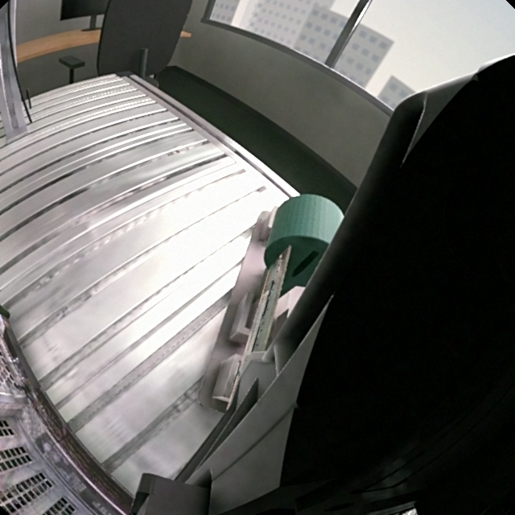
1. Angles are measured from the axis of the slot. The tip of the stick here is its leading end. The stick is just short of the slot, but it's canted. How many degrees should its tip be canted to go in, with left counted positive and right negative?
+2°

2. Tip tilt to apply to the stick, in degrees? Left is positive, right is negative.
+2°

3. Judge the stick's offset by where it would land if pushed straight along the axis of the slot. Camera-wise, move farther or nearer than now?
Farther

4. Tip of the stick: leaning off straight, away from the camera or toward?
Toward

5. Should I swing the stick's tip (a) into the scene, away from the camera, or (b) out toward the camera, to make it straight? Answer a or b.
a

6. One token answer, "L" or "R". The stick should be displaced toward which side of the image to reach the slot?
R

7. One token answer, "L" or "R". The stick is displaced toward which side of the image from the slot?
L
